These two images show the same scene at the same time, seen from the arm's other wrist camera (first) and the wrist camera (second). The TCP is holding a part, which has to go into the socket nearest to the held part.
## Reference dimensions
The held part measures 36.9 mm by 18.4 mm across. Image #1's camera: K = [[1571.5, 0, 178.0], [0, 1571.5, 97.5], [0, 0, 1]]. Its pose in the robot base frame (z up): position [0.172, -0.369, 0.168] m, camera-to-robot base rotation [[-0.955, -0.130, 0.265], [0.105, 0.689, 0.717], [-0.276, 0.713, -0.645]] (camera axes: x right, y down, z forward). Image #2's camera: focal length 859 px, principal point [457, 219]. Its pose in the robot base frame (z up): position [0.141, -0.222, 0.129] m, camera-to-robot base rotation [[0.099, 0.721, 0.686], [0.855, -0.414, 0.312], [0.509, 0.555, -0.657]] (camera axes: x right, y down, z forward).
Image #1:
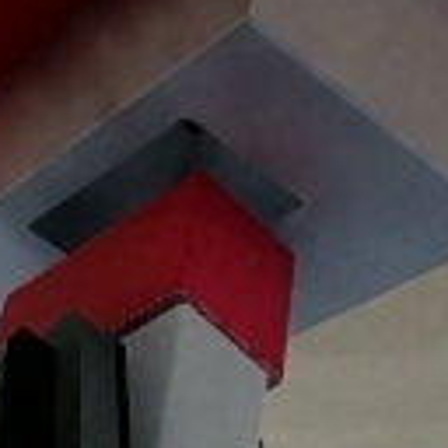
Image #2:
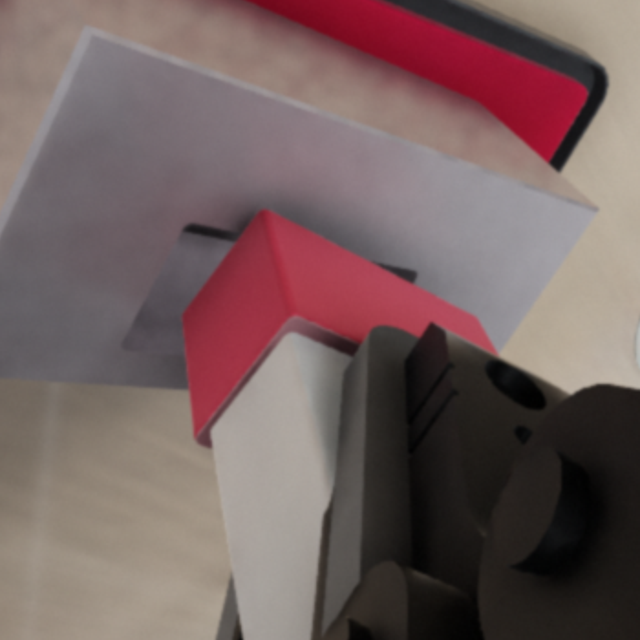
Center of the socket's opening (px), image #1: [158, 216]
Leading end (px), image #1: [147, 277]
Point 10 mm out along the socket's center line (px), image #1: [136, 276]
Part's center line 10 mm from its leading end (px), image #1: [135, 330]
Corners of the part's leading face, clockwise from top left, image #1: [3, 296], [202, 167], [299, 256], [97, 375]
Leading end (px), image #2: [339, 318]
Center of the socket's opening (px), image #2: [283, 307]
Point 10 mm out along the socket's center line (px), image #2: [312, 356]
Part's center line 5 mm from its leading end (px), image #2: [348, 340]
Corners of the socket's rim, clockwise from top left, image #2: [186, 221], [420, 272], [356, 372], [118, 349]
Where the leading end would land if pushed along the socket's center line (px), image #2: [322, 291]
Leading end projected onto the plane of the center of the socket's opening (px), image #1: [159, 242]

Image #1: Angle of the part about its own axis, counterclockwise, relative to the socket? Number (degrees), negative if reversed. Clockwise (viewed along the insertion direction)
-7

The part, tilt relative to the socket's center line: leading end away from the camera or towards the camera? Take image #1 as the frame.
Away

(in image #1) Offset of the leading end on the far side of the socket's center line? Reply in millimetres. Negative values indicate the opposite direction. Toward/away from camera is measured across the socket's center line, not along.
5.6

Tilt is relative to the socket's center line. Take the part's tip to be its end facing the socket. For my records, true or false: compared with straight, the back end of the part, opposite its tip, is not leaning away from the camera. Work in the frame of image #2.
True
